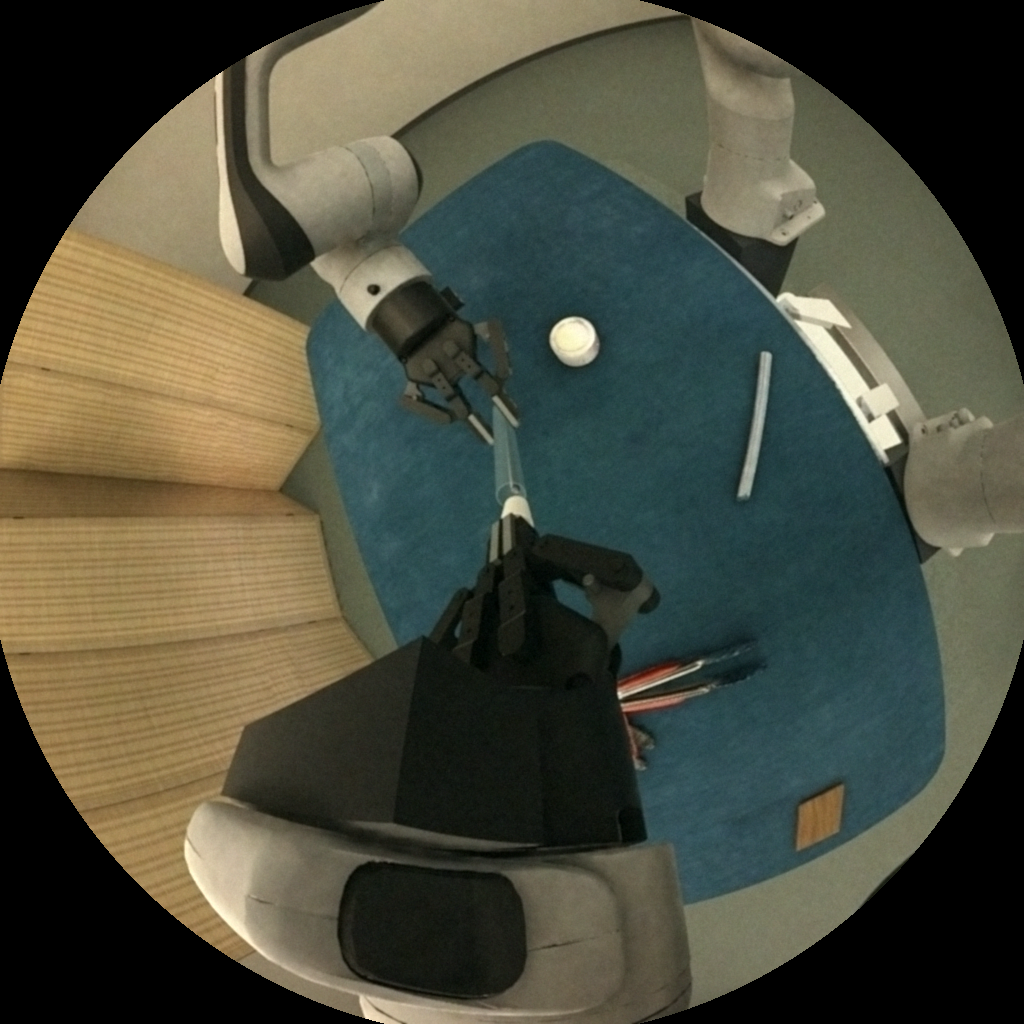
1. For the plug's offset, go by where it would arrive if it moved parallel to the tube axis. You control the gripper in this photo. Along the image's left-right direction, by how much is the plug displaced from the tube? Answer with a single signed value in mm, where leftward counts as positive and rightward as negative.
-2.7 mm
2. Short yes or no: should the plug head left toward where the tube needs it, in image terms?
Yes
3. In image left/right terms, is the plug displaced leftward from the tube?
No
